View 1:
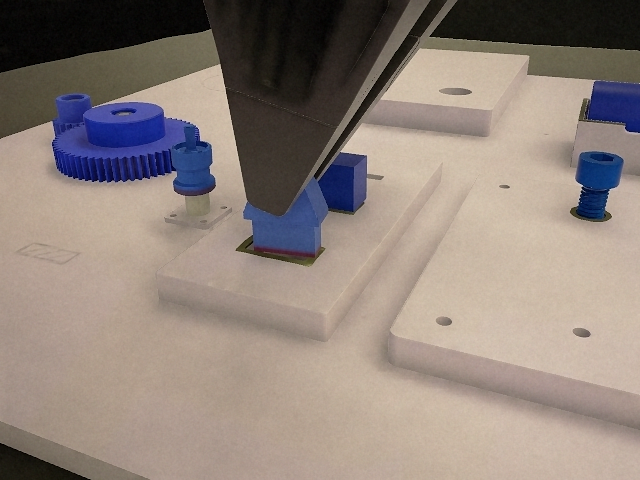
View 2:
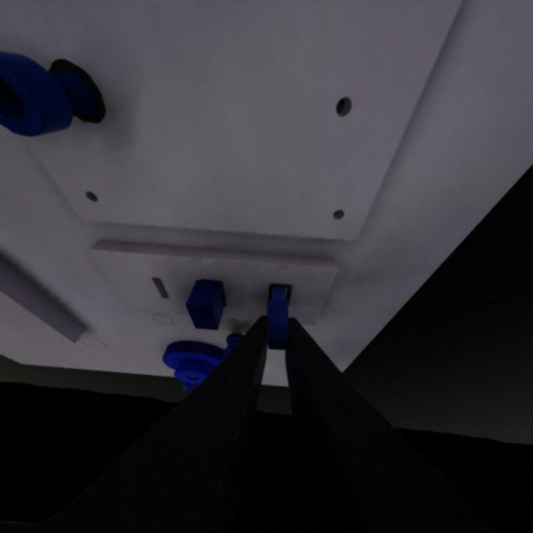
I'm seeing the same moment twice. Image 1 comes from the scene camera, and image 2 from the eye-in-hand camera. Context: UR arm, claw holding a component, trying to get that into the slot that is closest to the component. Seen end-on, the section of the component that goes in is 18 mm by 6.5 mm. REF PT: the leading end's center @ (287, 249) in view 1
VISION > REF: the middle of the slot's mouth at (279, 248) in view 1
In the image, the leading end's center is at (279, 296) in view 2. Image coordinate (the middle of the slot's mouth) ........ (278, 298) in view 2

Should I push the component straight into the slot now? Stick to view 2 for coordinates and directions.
Not yet. Twist the component 7.7° clockwise, as seen from its rear end. Move the component 2.5 mm away from the viewer. Then guide it straight in.
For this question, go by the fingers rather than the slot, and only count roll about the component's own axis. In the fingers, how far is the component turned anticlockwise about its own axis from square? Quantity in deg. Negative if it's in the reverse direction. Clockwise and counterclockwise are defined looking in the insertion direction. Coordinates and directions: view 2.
6.7
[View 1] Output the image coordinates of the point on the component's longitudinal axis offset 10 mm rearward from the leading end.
(286, 216)
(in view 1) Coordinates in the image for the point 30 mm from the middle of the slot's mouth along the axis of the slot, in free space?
(275, 147)
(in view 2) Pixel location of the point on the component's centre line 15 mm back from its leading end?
(278, 321)
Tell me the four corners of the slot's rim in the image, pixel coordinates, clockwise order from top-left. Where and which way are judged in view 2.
(273, 286), (288, 287), (283, 309), (270, 308)
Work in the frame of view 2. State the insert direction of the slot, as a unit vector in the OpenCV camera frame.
[0.06, -0.68, 0.73]
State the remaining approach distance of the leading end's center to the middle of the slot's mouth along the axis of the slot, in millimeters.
0.5 mm
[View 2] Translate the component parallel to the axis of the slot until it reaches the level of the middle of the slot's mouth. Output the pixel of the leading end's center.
(279, 295)
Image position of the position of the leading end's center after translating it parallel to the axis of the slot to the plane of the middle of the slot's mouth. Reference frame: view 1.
(287, 250)
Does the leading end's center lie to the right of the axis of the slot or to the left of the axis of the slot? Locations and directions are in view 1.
right
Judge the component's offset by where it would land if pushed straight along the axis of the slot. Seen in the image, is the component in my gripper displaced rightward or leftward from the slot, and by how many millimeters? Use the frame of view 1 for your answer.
Rightward, 2.3 mm
